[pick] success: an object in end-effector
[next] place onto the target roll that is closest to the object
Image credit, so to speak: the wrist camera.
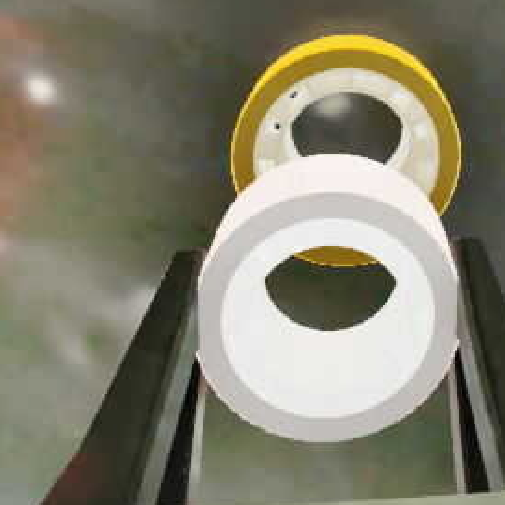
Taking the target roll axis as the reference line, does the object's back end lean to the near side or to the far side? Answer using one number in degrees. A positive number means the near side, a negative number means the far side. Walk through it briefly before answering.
Leading end at [331, 267]
10 mm back along its center line: [330, 296]
If it were straight, that would be at [330, 296]
The difference has a component of 0.1 px to the near side
At about 5.48 px/mm, that's 0.1 / 5.48 = 0.0 mm
Its back end leans asin(0.0 / 10) = 0° that way
So: 0
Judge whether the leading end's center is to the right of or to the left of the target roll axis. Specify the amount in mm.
Left, 2.5 mm
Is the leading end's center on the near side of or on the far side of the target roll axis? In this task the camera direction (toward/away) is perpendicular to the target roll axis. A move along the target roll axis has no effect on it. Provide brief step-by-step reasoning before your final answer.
Leading end at [331, 267], target roll at [347, 158]
Gap along the axis ≈ 2.3 mm
Pushed straight on, it lands at [331, 261]
Its miss has a component of 102.4 px to the far side
Scale that way ≈ 5.1 px/mm
Offset = 102.4 / 5.1 = 20.1 mm
So: Far side
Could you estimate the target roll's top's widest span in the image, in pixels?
230 px
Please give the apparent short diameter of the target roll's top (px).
219 px
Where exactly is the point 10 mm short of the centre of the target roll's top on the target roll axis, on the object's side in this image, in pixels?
[347, 179]
